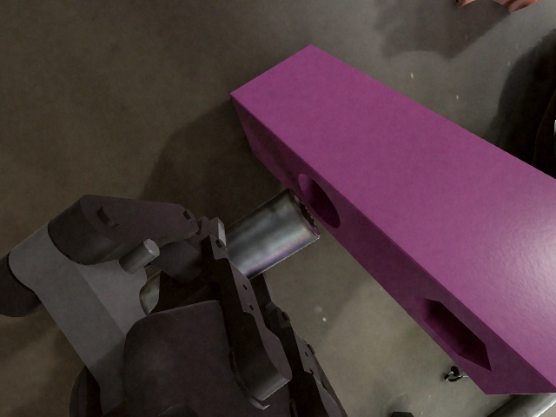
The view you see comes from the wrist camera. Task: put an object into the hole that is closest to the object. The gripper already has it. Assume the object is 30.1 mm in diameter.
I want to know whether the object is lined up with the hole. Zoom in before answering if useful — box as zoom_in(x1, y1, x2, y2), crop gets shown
zoom_in(180, 150, 370, 340)
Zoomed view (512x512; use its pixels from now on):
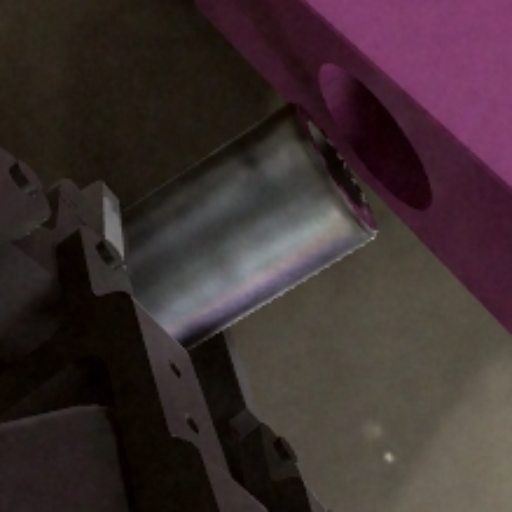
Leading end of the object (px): x=337, y=166
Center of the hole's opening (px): x=373, y=138
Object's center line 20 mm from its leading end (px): x=250, y=220
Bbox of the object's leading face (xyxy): [293, 98, 379, 235]
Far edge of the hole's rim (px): x=354, y=152
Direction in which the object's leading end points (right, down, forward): [0.83, -0.53, -0.20]
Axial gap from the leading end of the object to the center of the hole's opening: 7.6 mm
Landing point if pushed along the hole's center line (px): x=368, y=143
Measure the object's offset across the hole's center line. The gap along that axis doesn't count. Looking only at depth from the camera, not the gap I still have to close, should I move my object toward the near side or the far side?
Toward the near side.
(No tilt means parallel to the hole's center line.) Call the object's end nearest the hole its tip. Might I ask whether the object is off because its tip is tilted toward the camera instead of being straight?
Yes
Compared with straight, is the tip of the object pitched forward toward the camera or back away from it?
The tip is pitched forward toward the camera.
